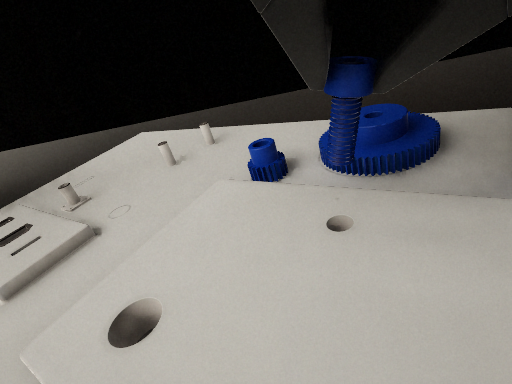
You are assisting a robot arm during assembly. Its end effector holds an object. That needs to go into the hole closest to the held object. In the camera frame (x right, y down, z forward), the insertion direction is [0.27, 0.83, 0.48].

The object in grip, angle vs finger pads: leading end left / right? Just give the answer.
right
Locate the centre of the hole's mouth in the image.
(339,222)
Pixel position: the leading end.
(339,159)
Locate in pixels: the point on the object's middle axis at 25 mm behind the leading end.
(350,73)
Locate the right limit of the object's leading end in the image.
(353,160)
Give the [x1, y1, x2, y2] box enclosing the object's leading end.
[325, 154, 353, 166]
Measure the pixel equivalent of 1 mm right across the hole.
3.0
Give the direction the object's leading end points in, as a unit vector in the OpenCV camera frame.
[0.04, 0.85, 0.53]
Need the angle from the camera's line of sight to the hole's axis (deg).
52°
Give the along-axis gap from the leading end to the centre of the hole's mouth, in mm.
24 mm
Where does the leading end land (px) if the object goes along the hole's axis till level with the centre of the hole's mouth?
(348,221)
